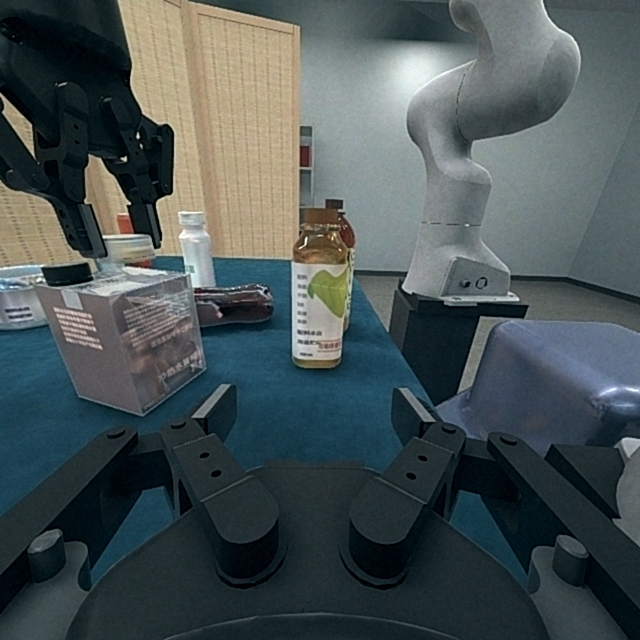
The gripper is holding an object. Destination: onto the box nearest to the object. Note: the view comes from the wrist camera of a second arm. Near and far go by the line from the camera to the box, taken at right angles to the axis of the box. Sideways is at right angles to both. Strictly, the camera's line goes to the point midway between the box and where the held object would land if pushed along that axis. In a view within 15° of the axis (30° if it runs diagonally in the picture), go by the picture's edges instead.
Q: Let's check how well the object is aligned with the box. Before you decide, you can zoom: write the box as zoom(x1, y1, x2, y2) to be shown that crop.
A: zoom(0, 120, 290, 410)
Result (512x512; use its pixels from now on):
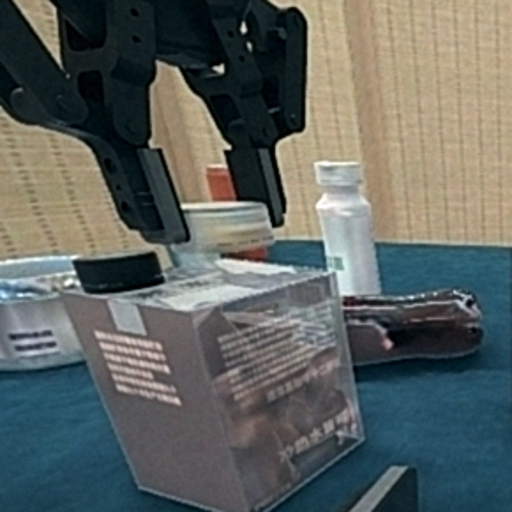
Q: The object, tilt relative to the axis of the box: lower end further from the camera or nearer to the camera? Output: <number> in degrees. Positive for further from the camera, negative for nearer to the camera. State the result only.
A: -1
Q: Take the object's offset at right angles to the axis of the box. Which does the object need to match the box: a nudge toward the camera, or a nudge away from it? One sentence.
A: It needs a nudge away from the camera.
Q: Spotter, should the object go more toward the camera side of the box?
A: No
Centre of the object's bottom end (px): (226, 245)
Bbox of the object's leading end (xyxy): [172, 238, 275, 254]
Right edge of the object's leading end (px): (275, 241)
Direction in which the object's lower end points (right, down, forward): [-0.01, 0.92, 0.39]
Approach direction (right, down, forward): [-0.03, 0.92, 0.39]
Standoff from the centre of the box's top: 18.3 mm
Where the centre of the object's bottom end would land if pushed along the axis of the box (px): (235, 282)
